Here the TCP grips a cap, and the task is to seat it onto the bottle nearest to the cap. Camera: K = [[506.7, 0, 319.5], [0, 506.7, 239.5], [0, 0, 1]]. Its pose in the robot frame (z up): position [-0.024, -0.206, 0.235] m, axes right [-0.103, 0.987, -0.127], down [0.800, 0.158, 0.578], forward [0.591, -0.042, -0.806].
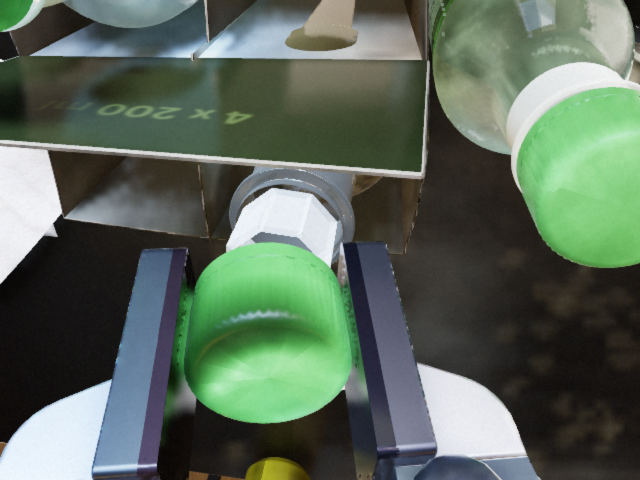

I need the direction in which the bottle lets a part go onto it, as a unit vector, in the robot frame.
[0.00, 0.00, -1.00]
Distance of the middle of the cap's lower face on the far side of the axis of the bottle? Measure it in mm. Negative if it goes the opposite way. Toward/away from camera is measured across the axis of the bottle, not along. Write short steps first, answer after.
Leading end at (268,300), bottle at (277,270)
Gap along the axis ≈ 6.5 mm
Pushed straight on, it lands at (275,277)
Its miss has a component of 6.5 px further from the camera
Scale that way ≈ 4.06 px/mm
Offset = 6.5 / 4.06 = 1.6 mm
=> 1.6
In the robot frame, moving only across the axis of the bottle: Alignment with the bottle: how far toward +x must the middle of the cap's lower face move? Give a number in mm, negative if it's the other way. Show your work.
Move to the right ≈ -0.1 mm, along [0.18, 0.98, 0.00]
Move further from the camera ≈ -1.6 mm, along [0.98, -0.18, 0.00]
x: -0.1 × 0.18 + -1.6 × 0.98 = -1.6 mm
=> -1.6
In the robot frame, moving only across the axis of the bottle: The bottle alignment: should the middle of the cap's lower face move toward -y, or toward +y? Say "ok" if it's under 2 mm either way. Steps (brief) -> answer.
Move to the right ≈ -0.1 mm, along [0.18, 0.98, 0.00]
Move further from the camera ≈ -1.6 mm, along [0.98, -0.18, 0.00]
y: -0.1 × 0.98 + -1.6 × -0.18 = 0.2 mm
=> ok
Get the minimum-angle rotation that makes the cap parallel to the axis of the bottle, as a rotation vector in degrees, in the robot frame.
[13, 1, 0]
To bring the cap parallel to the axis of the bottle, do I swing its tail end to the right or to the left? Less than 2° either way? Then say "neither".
Left
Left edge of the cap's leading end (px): (194,289)
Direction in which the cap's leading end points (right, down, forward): [-0.09, -0.58, 0.81]
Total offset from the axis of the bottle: 1.6 mm
